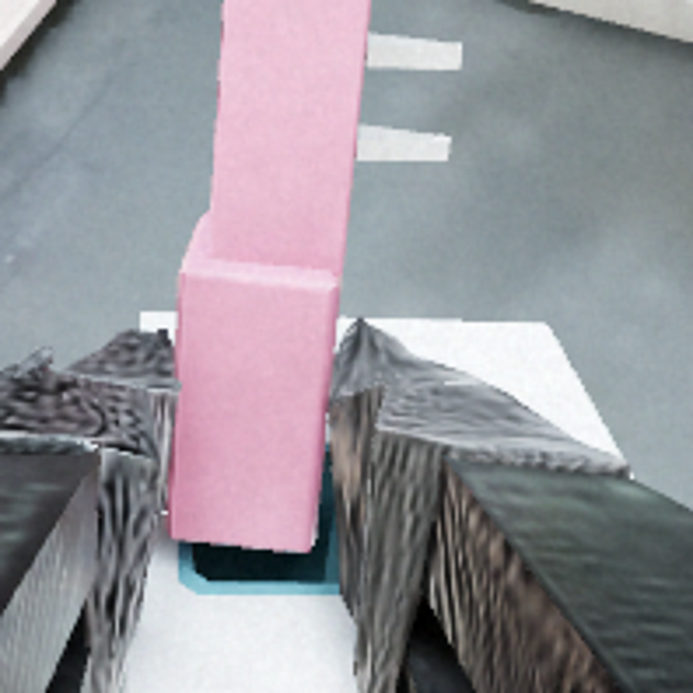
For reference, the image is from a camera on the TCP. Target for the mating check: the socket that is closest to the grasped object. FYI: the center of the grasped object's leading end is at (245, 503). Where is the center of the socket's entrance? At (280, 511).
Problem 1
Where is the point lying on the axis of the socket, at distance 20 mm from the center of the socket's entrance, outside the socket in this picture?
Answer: (301, 316)
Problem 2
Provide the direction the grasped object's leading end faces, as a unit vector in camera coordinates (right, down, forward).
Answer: [-0.07, 0.93, 0.35]
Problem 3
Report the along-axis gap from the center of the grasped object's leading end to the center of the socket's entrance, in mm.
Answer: 3
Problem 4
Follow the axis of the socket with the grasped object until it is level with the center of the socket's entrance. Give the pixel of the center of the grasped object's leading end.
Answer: (243, 532)
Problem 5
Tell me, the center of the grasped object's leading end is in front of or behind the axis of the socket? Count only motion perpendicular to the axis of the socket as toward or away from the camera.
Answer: in front
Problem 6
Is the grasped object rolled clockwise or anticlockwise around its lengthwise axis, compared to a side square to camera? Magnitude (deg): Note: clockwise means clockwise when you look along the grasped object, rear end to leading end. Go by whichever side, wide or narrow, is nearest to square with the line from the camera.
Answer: 3° clockwise
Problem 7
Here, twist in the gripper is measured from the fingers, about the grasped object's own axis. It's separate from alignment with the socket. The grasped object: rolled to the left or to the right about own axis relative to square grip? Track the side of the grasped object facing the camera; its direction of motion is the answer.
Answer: left
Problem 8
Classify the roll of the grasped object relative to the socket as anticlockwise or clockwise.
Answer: clockwise
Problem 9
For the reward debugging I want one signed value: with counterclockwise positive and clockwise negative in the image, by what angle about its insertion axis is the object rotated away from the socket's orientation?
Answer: -9°
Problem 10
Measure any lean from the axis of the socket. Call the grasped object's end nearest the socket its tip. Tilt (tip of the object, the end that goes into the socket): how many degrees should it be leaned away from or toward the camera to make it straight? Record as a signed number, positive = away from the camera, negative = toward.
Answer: 5°
